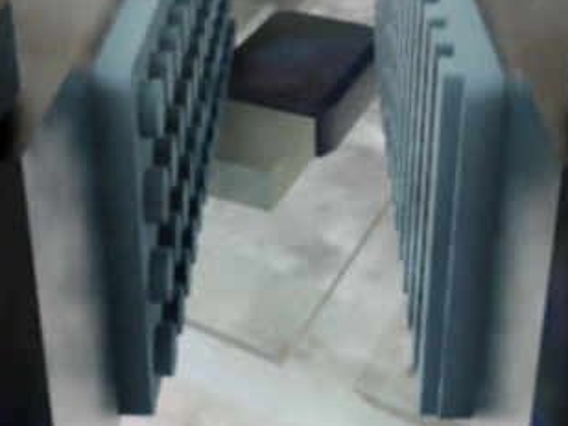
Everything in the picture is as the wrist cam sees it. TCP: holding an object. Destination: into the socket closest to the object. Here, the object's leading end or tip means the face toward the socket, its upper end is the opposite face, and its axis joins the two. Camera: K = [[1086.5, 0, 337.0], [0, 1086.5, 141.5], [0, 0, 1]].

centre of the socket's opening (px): [282, 213]
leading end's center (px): [278, 133]
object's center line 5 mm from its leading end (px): [278, 91]
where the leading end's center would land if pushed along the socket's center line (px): [284, 224]
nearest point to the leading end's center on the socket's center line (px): [276, 122]
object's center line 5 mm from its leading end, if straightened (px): [276, 96]
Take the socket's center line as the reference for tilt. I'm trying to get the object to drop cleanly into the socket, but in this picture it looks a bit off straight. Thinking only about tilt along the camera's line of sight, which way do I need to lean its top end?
Toward the camera
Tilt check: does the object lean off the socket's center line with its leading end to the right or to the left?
left
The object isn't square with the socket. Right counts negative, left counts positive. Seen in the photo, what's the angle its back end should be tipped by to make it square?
2°
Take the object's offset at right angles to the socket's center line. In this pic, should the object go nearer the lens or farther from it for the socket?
Farther
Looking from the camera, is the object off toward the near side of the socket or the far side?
Near side
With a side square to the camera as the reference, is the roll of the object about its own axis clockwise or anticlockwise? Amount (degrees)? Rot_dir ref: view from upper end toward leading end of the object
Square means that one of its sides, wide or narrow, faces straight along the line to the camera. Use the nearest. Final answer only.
clockwise, 26 degrees
